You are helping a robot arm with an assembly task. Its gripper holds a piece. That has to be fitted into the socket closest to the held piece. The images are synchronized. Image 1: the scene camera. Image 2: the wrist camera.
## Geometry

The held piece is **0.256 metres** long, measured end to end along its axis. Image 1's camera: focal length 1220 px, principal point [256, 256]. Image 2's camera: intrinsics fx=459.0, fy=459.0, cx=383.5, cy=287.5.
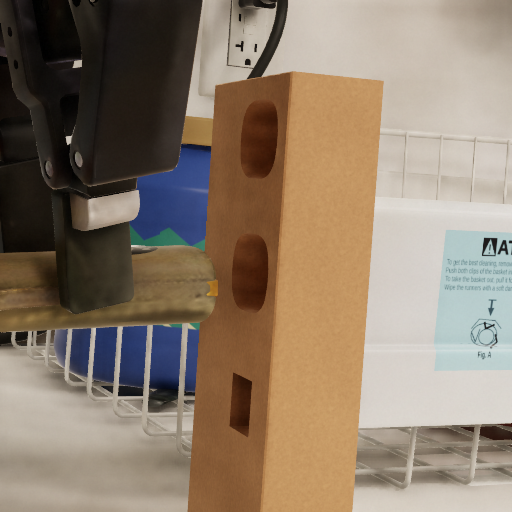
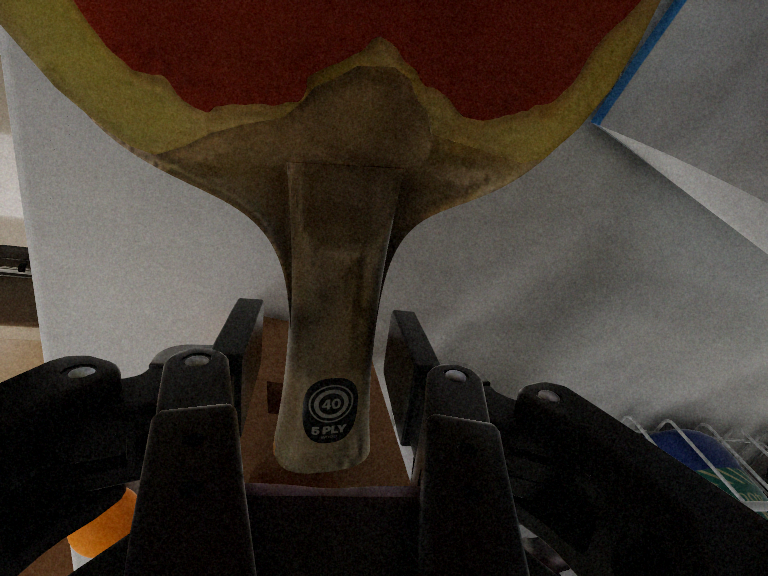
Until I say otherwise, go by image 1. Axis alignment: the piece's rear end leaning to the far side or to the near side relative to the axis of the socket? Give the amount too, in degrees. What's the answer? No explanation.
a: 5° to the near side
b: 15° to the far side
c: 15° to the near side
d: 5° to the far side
c
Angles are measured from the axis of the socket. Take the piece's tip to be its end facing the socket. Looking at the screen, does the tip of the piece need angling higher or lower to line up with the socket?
Lower
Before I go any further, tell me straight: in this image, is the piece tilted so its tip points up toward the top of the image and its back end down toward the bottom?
Yes
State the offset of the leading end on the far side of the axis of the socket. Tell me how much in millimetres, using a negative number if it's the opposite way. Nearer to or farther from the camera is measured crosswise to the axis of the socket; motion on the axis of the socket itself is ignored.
+3.6
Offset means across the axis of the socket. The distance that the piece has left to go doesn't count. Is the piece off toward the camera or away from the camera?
away from the camera
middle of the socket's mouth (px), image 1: [249, 272]
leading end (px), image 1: [190, 283]
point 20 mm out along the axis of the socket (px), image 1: [193, 270]
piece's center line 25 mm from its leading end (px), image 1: [126, 286]
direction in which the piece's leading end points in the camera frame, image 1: [0.81, -0.03, 0.59]
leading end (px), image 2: [321, 445]
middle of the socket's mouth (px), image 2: [296, 491]
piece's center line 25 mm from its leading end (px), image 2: [328, 392]
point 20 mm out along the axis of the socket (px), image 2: [315, 455]
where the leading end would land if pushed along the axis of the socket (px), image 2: [303, 480]
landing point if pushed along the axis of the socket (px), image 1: [245, 285]
